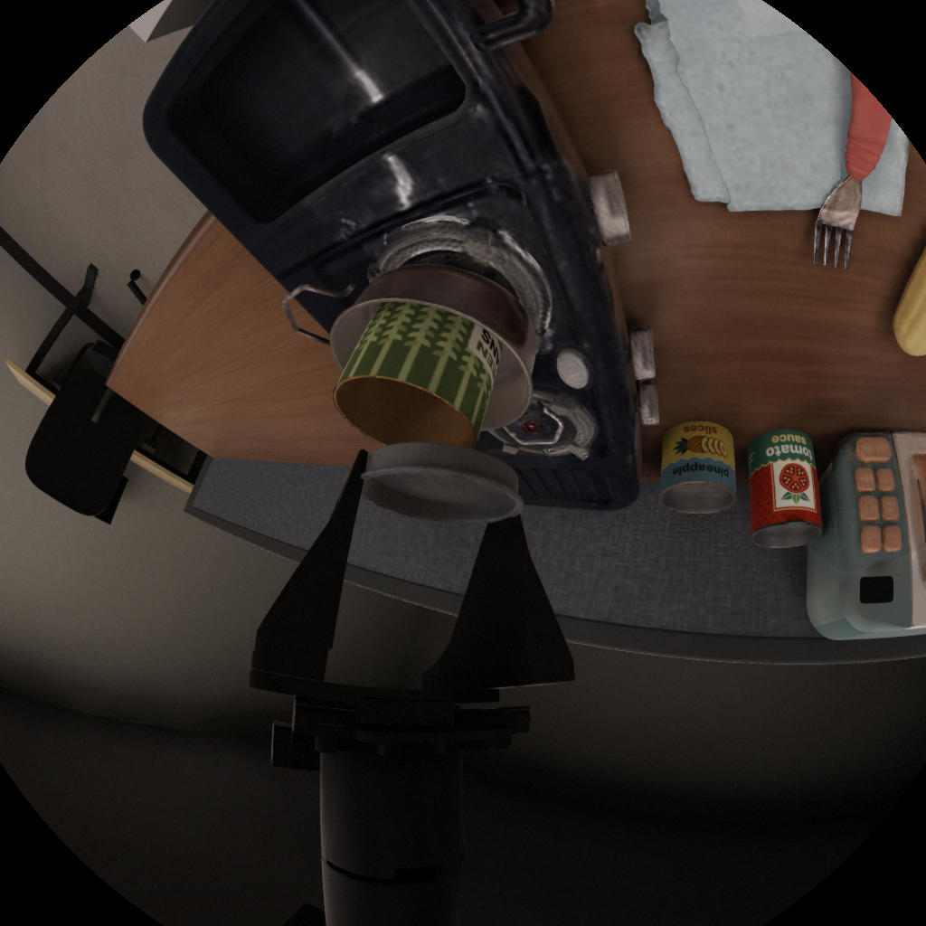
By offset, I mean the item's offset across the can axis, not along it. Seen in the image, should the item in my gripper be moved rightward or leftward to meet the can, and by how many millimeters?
Leftward, 21.4 mm

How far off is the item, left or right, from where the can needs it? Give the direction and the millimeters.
21.4 mm right

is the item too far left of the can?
no

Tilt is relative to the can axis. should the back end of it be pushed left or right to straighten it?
left

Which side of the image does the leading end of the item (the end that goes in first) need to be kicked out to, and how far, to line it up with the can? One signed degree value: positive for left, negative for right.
-9°

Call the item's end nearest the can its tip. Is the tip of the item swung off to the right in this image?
No.
